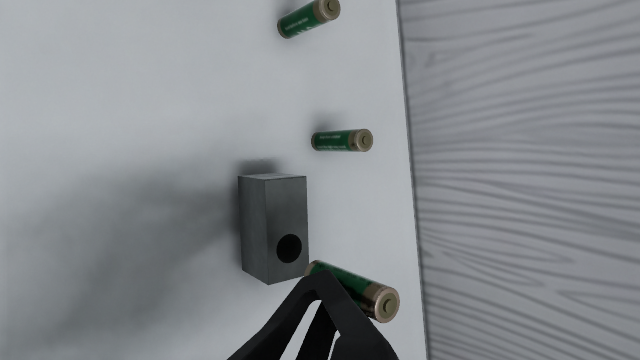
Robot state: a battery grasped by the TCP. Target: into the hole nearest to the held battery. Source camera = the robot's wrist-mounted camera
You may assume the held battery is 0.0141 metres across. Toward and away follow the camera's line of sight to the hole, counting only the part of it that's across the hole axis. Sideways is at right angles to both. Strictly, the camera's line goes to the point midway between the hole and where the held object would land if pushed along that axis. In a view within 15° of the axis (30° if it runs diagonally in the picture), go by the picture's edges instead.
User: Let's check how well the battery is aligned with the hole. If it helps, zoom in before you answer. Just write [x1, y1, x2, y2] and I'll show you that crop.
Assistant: [210, 170, 390, 350]
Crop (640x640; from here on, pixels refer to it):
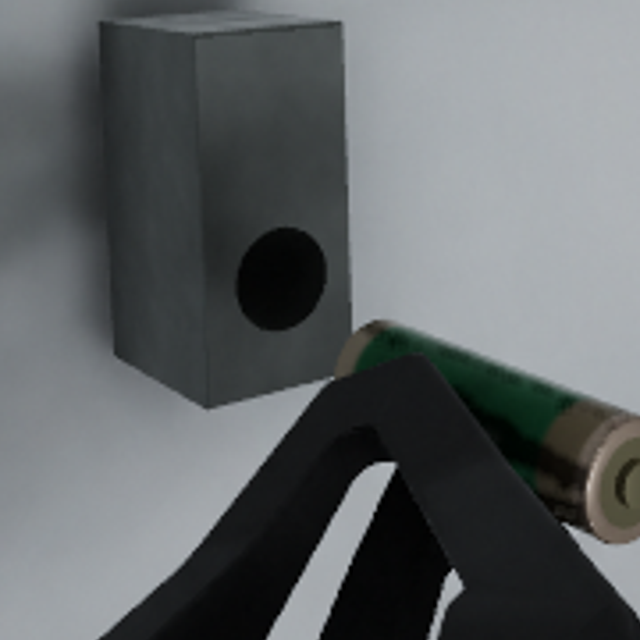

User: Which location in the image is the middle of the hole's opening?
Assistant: [282, 279]

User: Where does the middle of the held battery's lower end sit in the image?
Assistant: [373, 368]

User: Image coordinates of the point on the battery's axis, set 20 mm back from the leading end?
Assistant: [465, 409]

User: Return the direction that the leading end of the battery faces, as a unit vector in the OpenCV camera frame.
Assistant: [-0.58, -0.06, 0.81]

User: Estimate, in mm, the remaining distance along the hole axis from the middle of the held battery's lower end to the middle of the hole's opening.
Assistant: 40 mm

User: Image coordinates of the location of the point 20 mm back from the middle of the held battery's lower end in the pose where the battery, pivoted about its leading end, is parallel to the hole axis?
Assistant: [465, 409]

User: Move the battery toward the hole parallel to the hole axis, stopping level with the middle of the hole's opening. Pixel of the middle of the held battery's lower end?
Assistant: [232, 305]

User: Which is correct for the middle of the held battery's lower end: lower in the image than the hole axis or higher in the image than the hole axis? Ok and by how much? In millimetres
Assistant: 7 mm lower

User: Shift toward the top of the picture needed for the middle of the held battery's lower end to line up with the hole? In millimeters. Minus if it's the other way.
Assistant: 7

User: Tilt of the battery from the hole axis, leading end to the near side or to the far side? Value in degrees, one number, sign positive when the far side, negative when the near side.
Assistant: 0

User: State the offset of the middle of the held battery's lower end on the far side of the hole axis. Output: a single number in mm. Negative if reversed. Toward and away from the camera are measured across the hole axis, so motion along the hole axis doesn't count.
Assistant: -7

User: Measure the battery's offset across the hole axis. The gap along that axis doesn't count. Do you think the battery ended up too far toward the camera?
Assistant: Yes
